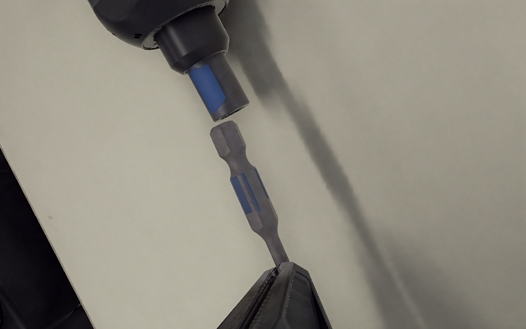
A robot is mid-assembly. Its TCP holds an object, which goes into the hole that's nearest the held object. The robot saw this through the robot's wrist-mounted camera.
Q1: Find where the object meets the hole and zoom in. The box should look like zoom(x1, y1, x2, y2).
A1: zoom(110, 20, 310, 220)
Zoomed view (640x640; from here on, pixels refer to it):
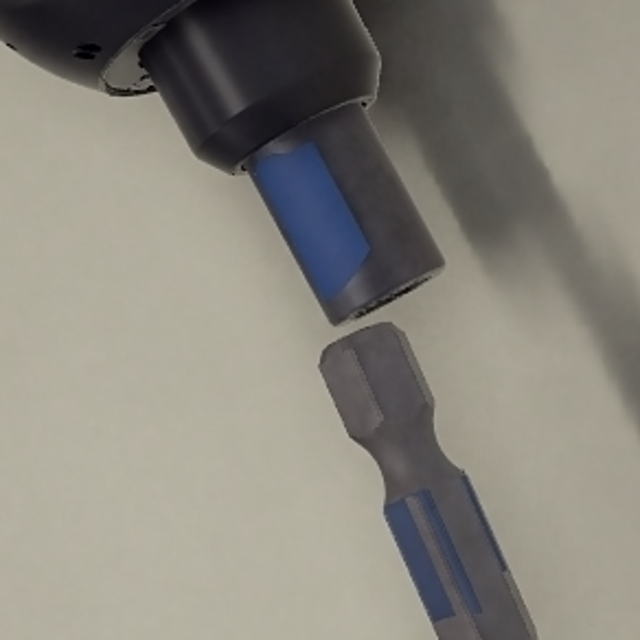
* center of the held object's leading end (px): (355, 335)
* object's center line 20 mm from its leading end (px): (466, 585)
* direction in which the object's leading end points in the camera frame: [-0.40, -0.91, 0.01]
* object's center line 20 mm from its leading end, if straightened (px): (485, 573)
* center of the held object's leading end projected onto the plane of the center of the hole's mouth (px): (345, 316)
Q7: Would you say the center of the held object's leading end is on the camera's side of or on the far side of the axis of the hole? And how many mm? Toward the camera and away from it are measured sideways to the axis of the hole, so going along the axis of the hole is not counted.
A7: Hard to tell from this view: somewhere between 20.0 mm to the camera's side and 6.0 mm to the camera's side. I'd look again from closer, or from another side.
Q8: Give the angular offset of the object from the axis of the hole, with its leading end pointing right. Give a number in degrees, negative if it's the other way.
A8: 5
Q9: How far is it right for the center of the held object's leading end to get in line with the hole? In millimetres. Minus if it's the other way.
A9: 3.7
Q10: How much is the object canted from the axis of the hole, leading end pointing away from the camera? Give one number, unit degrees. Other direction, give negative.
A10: 4
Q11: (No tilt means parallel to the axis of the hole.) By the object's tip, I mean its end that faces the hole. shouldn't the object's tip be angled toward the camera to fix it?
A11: yes
